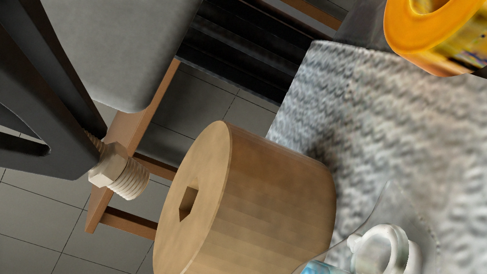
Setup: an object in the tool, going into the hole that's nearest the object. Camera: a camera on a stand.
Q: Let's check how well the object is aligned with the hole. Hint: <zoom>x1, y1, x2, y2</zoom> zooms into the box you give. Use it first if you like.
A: <zoom>60, 84, 250, 274</zoom>
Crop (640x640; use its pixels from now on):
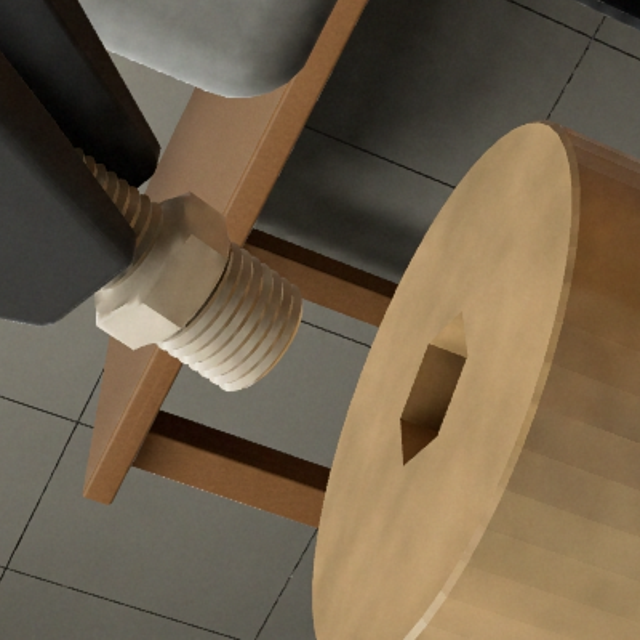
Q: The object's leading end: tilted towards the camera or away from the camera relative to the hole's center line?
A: away
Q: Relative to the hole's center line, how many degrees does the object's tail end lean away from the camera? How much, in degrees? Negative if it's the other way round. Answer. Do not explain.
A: -14
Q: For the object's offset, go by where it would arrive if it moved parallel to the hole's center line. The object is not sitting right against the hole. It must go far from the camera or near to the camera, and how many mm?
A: Near to the camera, by 6.1 mm.
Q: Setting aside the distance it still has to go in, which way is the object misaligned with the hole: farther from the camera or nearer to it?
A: Farther
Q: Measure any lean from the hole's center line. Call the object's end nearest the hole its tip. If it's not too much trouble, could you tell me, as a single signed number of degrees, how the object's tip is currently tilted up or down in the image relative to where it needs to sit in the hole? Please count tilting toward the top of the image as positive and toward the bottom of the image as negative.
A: -13°
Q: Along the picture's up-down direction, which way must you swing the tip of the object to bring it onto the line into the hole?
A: Upward
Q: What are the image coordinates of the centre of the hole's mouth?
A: (432, 388)
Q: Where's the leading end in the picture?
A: (263, 340)
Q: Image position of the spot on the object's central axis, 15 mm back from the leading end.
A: (154, 265)
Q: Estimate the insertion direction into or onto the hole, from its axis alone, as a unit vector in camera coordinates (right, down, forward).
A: [0.87, 0.37, 0.34]
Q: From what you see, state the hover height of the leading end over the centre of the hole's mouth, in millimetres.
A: 17.8 mm
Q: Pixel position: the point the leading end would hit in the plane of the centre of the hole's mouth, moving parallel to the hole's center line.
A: (413, 394)
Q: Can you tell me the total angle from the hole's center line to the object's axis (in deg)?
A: 19°
